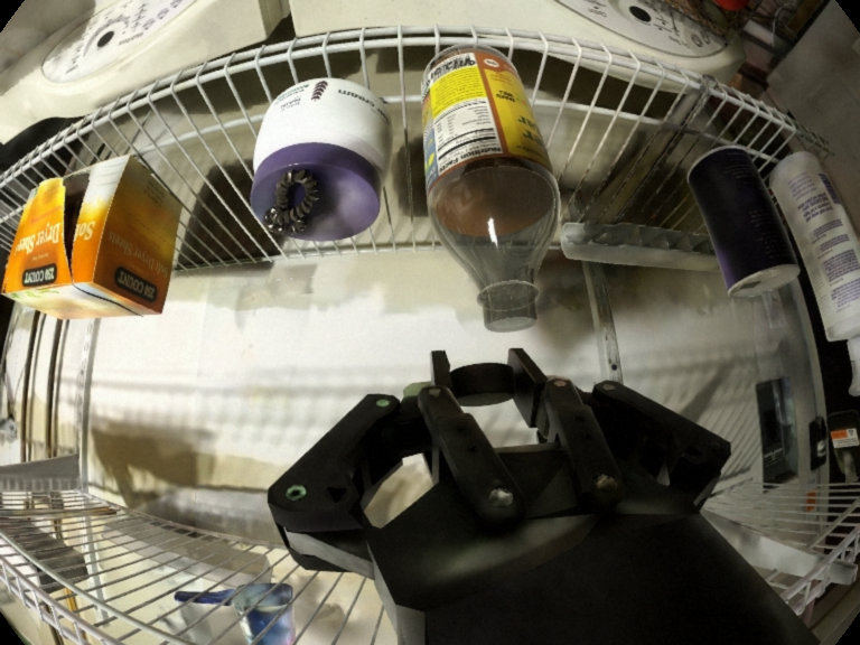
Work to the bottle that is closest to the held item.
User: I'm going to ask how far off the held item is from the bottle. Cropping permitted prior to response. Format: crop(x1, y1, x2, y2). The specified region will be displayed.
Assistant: crop(390, 250, 570, 430)
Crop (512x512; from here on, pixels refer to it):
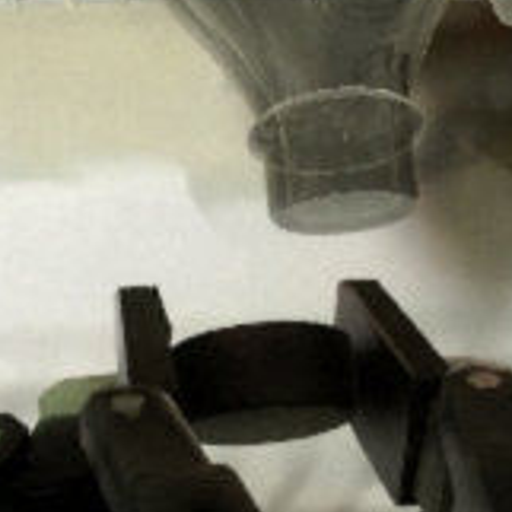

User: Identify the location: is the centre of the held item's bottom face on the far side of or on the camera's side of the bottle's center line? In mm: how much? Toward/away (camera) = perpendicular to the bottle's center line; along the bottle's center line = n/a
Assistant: 7 mm to the far side

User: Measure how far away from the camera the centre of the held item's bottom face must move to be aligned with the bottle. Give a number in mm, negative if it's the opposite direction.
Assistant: -7

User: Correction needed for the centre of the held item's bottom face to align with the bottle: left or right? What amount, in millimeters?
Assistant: 16 mm right

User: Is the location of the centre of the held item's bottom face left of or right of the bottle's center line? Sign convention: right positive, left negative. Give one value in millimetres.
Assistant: -16

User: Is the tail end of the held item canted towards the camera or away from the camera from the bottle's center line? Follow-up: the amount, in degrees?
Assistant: 7 deg towards

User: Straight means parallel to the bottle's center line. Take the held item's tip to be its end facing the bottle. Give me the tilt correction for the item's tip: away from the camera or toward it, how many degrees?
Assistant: Toward the camera, 7°

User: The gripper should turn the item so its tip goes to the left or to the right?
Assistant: So the tip goes to the right.

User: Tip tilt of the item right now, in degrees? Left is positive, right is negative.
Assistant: +2°

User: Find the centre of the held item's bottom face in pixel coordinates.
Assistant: (258, 350)

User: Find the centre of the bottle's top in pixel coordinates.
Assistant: (345, 215)

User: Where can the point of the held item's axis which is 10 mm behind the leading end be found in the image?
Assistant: (264, 410)

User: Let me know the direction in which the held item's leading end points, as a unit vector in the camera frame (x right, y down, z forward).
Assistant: [-0.05, -0.90, 0.43]

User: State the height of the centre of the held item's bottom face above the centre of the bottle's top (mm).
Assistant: 19

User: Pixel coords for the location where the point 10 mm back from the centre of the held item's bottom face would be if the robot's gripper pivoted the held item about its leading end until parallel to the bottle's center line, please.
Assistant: (262, 412)

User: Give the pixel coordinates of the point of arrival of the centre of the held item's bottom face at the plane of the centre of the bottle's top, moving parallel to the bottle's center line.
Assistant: (250, 236)
